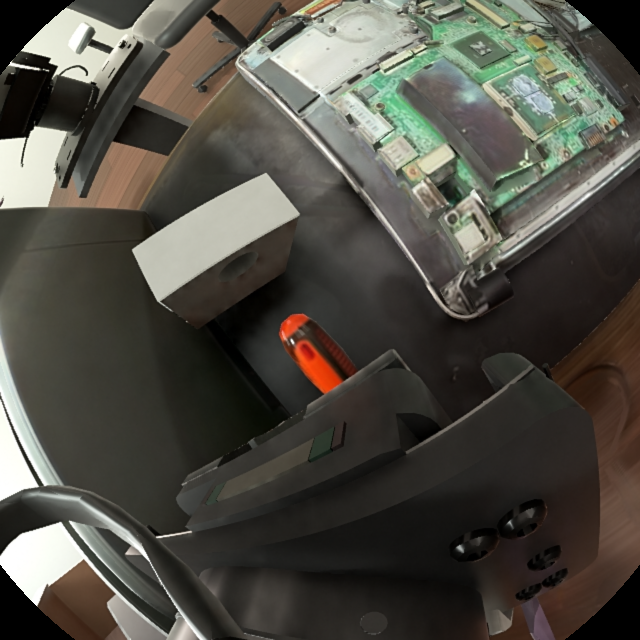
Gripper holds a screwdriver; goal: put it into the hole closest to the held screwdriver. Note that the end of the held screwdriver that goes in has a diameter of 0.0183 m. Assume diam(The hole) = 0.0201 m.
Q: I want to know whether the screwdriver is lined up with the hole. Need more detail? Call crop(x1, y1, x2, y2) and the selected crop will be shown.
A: crop(170, 160, 430, 420)
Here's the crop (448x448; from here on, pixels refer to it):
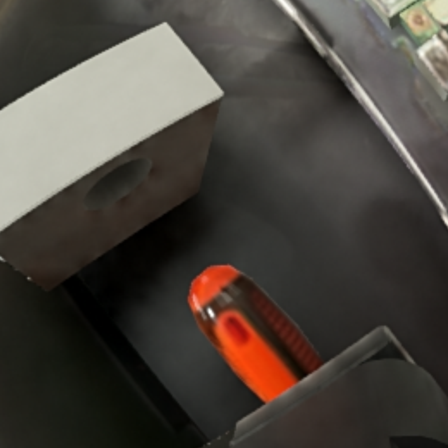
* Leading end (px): (200, 274)
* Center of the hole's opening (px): (117, 185)
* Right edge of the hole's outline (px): (151, 161)
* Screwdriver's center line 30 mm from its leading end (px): (280, 365)
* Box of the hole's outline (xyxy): [82, 158, 151, 210]
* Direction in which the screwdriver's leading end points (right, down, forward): [-0.65, -0.76, -0.09]
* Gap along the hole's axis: 29.5 mm
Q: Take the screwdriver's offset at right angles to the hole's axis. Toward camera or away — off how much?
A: 4.0 mm away from the camera.
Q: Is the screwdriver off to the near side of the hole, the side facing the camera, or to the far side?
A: far
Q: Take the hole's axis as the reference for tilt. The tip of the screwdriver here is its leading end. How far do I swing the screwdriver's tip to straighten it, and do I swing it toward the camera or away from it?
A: 6°, away from the camera
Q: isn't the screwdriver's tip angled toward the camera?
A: yes
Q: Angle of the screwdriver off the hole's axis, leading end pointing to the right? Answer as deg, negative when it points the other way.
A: -5
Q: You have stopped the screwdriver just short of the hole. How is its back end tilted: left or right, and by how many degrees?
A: Right, 5°
